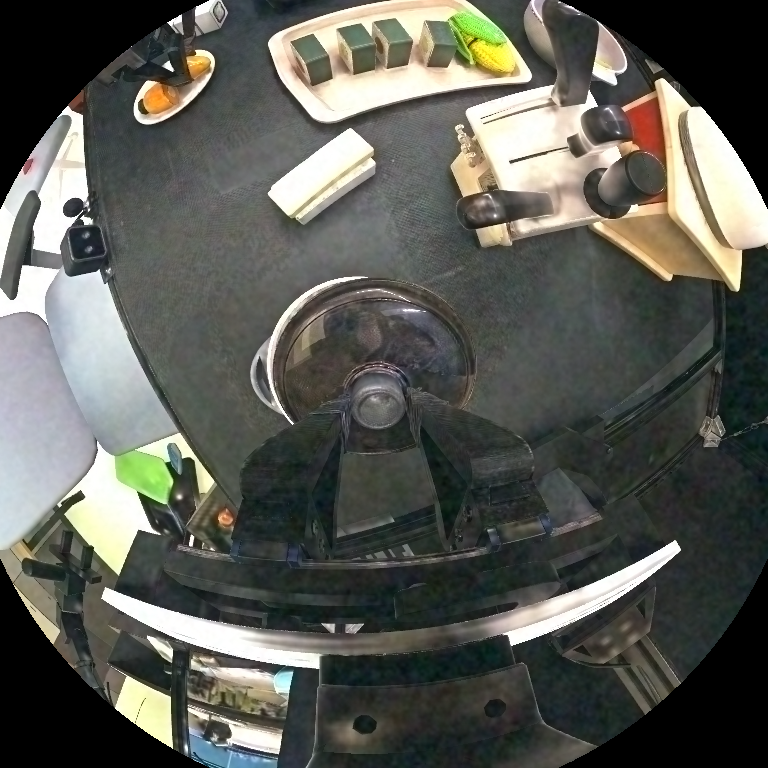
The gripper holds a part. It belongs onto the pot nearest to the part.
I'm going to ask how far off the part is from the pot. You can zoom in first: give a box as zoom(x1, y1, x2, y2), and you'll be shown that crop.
zoom(210, 140, 640, 570)
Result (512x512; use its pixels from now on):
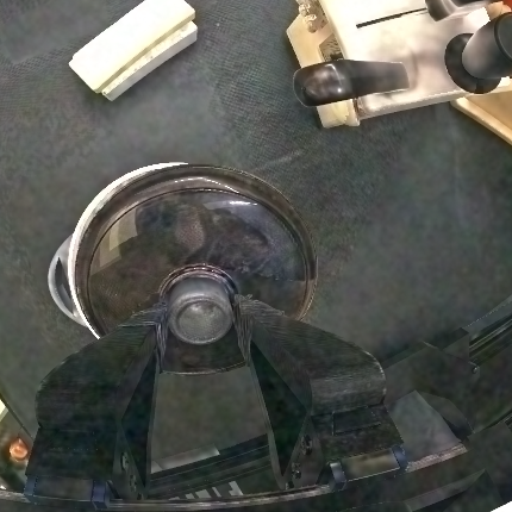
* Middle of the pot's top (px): (175, 277)
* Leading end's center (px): (197, 283)
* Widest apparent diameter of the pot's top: 219 px
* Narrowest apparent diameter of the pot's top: 208 px
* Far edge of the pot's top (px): (174, 373)
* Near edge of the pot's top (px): (178, 162)
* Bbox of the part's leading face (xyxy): [77, 163, 312, 367]
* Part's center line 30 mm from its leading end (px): (201, 323)
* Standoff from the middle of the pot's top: 14.8 mm
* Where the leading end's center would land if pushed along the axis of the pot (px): (196, 274)

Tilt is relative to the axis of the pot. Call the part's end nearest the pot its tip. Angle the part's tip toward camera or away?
away

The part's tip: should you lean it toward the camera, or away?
away

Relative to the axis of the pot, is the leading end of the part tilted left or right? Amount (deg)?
Left, 2.5 degrees

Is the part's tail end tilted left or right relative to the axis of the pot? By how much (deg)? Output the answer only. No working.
Right, 2.5 degrees

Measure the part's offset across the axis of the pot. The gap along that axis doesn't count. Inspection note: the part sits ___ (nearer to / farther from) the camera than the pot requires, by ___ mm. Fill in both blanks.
Nearer to, 2.0 mm

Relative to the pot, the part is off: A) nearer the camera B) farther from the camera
A

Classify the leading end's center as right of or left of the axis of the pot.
Right

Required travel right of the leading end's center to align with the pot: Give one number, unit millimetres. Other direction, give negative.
-10.8
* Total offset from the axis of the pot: 11.0 mm
